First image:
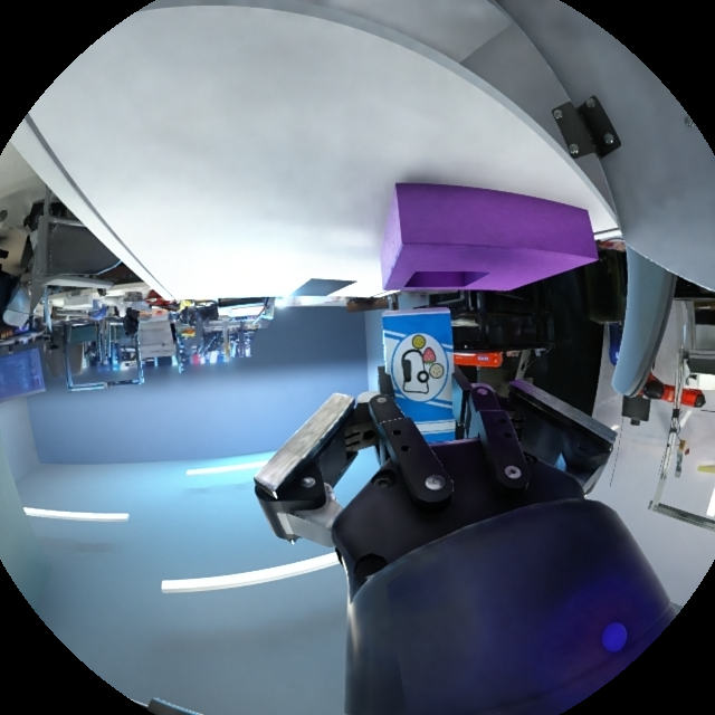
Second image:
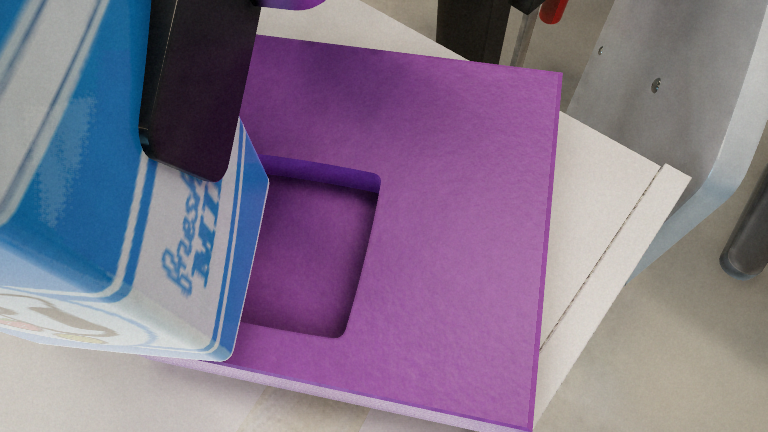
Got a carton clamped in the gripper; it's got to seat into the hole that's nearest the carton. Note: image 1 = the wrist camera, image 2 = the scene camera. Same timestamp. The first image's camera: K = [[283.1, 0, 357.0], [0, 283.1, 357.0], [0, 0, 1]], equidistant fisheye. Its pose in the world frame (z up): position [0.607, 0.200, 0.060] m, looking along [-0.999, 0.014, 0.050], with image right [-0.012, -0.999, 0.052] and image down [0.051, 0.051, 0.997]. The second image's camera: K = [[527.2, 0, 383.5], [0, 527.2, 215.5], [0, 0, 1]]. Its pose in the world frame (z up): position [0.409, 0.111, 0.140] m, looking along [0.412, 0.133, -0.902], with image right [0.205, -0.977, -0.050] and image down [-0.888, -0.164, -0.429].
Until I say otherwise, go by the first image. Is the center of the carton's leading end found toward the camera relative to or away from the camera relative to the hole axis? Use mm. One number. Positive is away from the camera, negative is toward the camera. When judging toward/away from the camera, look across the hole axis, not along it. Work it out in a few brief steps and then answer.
The first image: leading end at x=413, y=312, hole at x=444, y=280
The second image: leading end at x=163, y=257, hole at x=280, y=236
Let g be the gap along the axis, d the offset away from the first image's camera, and s the offset to the right in the first image
s ≈ -19.7 mm
In the first image it looks 18.1 mm out along the axis: 0.98 g + 0.2 d + 0.01 s = 18.1
In the second image it looks 7.9 mm out along the axis: 0.45 g - 0.78 d - 0.43 s = 7.9
Solving: g = 16.6 mm, d = 10.3 mm
=> 10.3

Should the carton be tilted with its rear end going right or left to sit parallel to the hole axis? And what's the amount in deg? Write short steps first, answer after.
Leading end at x=413, y=312
50 mm back along its center line: x=418, y=392
If it were straight, that would be at x=417, y=393
The difference has a component of 1.7 px right
At about 1.6 px/mm, that's 1.7 / 1.6 = 1.1 mm
Its rear end leans asin(1.1 / 50) = 1° that way, so its leading end points left
=> Left, 1 degree

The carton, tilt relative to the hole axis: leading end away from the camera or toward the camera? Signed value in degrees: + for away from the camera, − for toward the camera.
-1

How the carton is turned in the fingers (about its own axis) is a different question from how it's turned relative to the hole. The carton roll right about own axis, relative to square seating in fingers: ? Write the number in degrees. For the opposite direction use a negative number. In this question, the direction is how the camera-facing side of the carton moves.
-5

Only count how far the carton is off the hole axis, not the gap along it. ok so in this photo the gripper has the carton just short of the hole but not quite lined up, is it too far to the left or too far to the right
too far to the left

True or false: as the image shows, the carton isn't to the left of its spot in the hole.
False

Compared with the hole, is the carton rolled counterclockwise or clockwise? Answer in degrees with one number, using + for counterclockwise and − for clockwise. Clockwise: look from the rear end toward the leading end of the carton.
6
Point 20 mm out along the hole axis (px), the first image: x=446, y=314
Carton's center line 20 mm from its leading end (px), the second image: x=114, y=216
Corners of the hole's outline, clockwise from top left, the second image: x=227, y=148, x=385, y=173, x=344, y=343, x=165, y=306
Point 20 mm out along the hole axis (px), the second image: x=258, y=198
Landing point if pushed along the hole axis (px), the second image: x=193, y=283
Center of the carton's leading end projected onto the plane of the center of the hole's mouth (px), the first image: x=411, y=285
